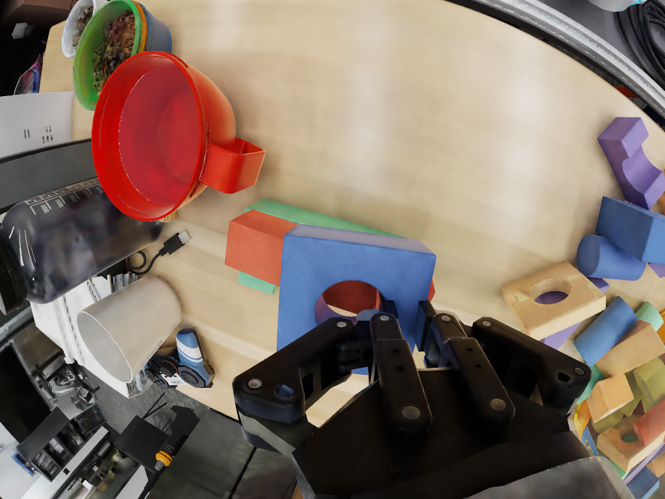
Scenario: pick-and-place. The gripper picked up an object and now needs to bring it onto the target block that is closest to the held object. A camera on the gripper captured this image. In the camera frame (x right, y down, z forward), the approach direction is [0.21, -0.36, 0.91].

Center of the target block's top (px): x=322, y=279
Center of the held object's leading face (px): x=351, y=289
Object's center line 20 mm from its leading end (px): x=351, y=302
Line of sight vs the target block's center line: 31°
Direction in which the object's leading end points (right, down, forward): [0.06, -0.24, 0.97]
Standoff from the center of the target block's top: 11 mm
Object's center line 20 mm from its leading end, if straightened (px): x=346, y=306
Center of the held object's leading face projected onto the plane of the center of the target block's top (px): x=353, y=281

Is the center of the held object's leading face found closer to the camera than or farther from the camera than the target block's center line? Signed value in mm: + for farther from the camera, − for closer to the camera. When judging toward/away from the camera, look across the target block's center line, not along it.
-8

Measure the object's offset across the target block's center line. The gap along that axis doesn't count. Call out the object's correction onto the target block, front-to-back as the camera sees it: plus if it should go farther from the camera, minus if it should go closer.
+8 mm

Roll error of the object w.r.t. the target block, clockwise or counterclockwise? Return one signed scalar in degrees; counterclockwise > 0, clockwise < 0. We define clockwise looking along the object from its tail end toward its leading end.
9

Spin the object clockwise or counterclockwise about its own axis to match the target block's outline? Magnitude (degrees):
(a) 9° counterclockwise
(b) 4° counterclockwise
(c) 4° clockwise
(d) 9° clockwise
d

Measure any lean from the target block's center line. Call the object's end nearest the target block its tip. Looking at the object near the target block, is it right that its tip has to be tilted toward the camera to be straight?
Yes

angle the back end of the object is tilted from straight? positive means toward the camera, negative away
+10°
